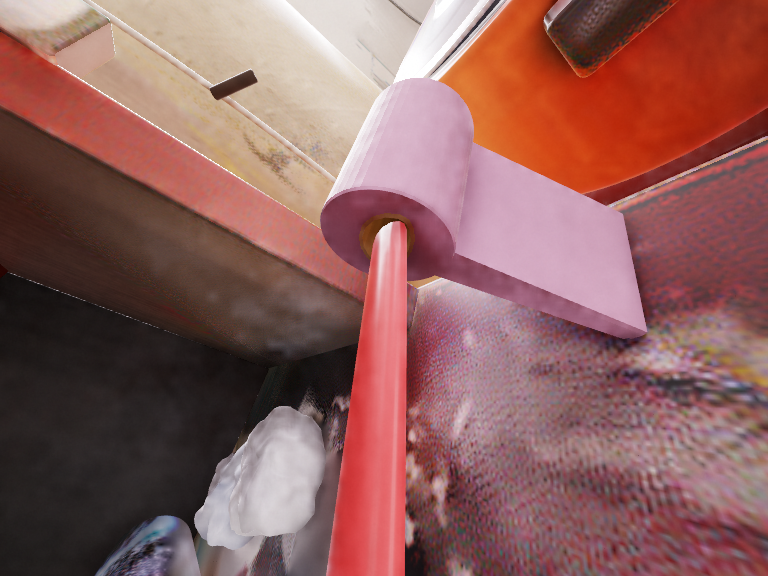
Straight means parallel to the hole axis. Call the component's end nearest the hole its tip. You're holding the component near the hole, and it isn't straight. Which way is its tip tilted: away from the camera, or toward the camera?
away
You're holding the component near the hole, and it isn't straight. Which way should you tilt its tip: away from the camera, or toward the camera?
toward
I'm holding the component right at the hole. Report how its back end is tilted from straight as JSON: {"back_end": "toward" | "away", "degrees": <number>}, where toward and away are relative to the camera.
{"back_end": "toward", "degrees": 11}
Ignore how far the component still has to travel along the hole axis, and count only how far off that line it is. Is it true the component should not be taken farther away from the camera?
No
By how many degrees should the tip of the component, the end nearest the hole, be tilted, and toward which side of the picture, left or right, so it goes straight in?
9° to the right
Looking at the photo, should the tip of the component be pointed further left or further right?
It should be pointed further right.
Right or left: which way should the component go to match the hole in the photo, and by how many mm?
Left, 0.8 mm
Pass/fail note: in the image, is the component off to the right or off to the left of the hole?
Off to the right
